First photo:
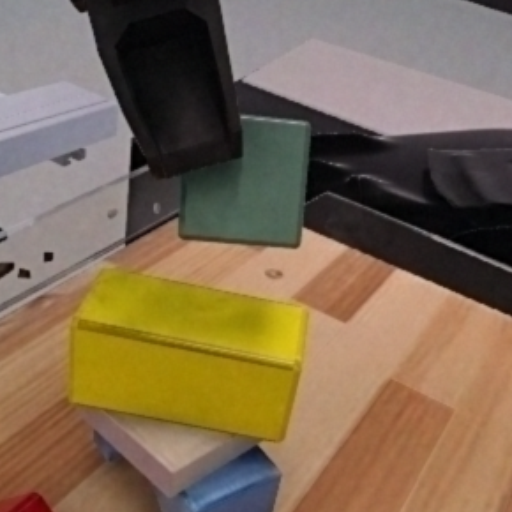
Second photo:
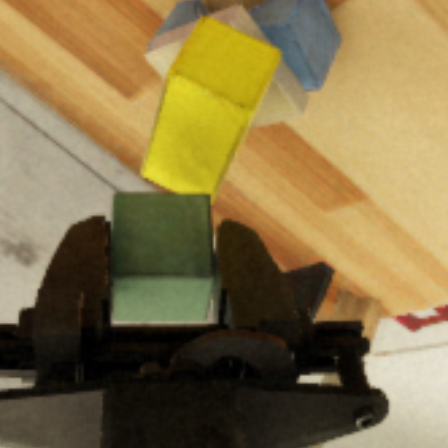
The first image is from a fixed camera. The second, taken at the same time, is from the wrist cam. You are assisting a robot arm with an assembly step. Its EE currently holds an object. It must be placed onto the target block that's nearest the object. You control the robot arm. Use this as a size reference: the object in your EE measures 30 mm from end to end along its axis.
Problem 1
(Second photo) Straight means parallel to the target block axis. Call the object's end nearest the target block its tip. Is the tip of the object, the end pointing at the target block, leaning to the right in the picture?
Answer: No
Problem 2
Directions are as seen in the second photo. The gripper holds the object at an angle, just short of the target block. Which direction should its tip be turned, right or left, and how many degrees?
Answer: Right, 24 degrees
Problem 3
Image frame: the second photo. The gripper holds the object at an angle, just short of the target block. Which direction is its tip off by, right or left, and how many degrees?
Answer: Left, 24 degrees
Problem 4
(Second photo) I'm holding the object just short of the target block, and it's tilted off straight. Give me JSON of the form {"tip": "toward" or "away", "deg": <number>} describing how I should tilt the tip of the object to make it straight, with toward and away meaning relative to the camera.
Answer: {"tip": "toward", "deg": 9}
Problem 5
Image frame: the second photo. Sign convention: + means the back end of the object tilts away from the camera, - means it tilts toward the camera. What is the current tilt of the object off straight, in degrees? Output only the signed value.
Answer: -9
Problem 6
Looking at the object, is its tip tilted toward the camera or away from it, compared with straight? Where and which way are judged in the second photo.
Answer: away
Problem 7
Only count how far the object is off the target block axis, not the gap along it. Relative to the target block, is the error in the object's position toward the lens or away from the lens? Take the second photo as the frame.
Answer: Away from the lens
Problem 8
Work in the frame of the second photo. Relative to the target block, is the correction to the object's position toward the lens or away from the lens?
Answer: Toward the lens
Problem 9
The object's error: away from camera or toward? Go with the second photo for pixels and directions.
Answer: Away from the camera.
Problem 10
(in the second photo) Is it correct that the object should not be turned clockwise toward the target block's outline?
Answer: No
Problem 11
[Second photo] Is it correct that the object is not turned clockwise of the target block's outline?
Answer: Yes
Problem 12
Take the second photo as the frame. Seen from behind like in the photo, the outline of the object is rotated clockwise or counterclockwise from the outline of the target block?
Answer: counterclockwise
